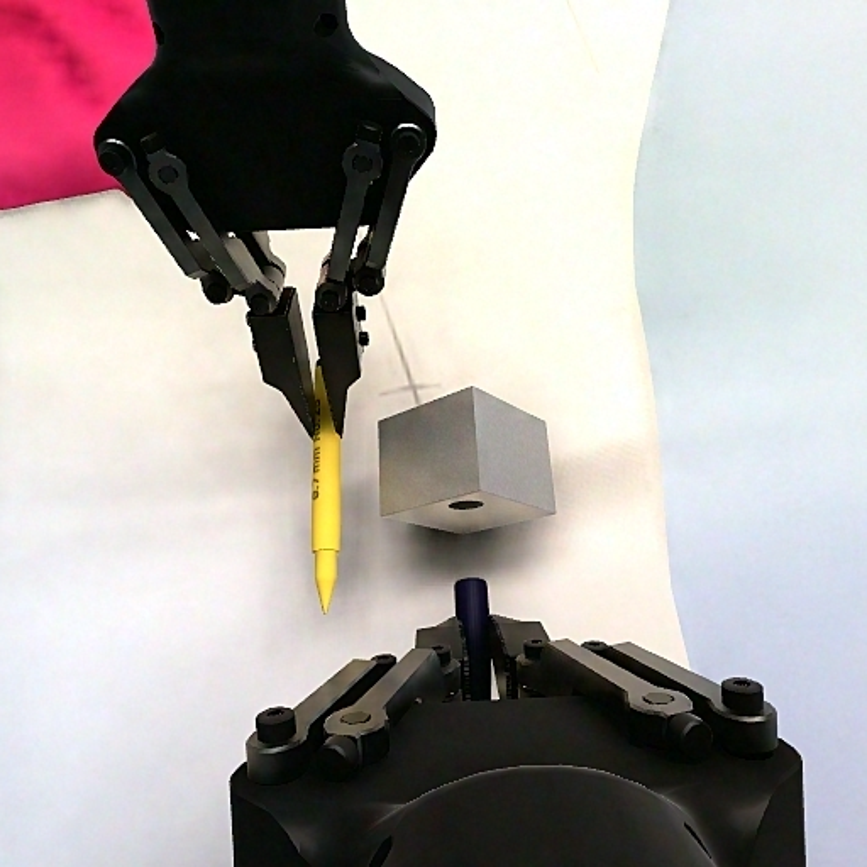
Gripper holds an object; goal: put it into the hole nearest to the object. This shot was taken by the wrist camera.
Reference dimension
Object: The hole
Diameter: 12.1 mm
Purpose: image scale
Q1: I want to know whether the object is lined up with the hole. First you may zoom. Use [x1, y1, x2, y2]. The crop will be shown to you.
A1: [330, 410, 630, 710]
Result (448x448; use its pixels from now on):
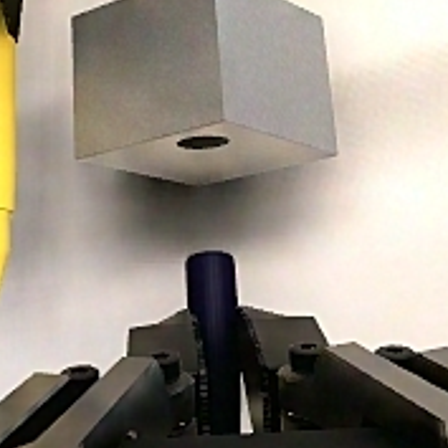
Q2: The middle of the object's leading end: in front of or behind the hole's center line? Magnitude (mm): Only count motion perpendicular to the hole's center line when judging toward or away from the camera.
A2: Can't tell exactly from this view: probably between 5 mm in front and 5 mm behind. I'd look again from closer, or from another side.
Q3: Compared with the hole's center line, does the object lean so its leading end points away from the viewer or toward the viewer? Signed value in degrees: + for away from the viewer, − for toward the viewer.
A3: 9
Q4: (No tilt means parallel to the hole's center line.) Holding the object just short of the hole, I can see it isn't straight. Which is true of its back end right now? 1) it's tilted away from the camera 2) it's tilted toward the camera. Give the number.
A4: 2
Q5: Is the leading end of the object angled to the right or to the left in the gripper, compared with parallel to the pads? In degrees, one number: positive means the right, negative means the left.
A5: 1
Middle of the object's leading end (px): [209, 257]
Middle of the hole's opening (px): [203, 142]
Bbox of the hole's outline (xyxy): [176, 135, 229, 149]
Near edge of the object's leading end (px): [208, 250]
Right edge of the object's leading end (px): [234, 256]
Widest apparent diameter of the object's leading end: 50 px
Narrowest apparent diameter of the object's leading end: 15 px
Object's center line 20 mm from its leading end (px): [215, 350]
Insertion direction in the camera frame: [-0.05, -0.94, 0.35]
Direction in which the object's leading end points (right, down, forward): [-0.04, -0.87, 0.49]
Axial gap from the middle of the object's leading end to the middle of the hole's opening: 26 mm
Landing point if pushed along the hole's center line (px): [201, 145]
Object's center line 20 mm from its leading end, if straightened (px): [215, 352]
